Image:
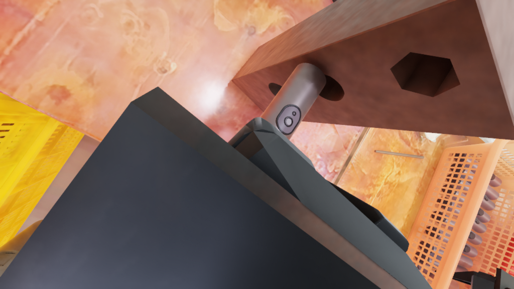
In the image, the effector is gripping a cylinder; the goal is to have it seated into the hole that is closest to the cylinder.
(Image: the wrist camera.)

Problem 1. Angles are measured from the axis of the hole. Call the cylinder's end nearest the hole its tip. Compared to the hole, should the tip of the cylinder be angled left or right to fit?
Right.
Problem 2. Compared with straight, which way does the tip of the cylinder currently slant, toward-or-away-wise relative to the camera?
Away from the camera
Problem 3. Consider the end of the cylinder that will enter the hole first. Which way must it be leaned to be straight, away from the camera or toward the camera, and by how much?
Toward the camera, 6.4°
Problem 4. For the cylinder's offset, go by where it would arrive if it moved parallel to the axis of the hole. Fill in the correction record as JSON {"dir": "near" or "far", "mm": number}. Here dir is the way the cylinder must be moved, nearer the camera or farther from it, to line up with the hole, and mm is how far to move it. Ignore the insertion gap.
{"dir": "far", "mm": 8.5}
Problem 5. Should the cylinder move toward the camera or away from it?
away
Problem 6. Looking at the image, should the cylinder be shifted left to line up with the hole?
No
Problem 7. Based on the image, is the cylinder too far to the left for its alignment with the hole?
Yes
